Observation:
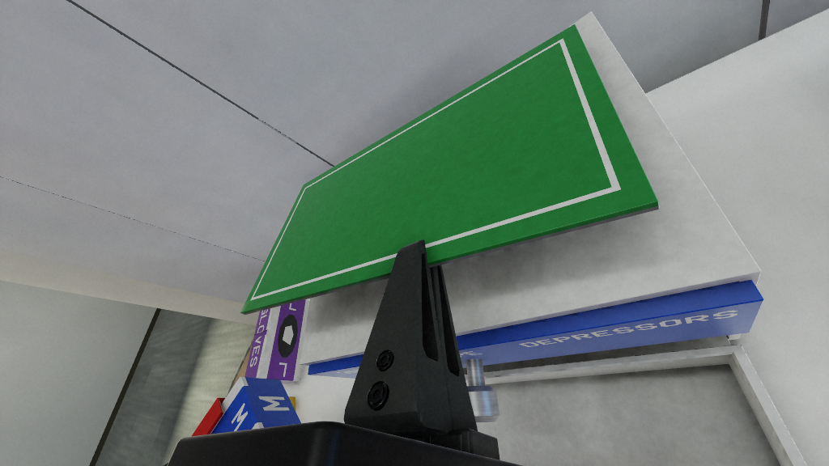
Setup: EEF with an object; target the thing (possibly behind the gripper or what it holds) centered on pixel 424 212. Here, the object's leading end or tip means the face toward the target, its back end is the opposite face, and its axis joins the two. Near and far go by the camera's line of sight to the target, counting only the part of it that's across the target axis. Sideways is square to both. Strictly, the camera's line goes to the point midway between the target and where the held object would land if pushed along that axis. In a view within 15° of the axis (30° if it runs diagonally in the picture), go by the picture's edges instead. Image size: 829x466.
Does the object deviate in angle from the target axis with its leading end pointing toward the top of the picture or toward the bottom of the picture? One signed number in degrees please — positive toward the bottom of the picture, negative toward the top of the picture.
9.8

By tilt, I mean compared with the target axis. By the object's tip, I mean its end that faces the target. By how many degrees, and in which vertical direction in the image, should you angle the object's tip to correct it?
9.8° up

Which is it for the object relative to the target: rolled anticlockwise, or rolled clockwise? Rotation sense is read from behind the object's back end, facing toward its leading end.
clockwise

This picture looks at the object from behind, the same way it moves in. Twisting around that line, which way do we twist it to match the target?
Counterclockwise.

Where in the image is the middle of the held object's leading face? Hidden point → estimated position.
[388, 192]

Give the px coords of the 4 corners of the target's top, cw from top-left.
[326, 195], [591, 9], [764, 272], [299, 365]

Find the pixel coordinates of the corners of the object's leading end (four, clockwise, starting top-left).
[306, 187], [577, 30], [660, 209], [245, 315]

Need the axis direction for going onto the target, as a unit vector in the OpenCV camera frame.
[0.65, 0.38, 0.66]

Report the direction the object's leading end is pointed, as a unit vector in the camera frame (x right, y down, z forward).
[0.59, 0.54, 0.60]

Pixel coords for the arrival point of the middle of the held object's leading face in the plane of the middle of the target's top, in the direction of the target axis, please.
[423, 215]
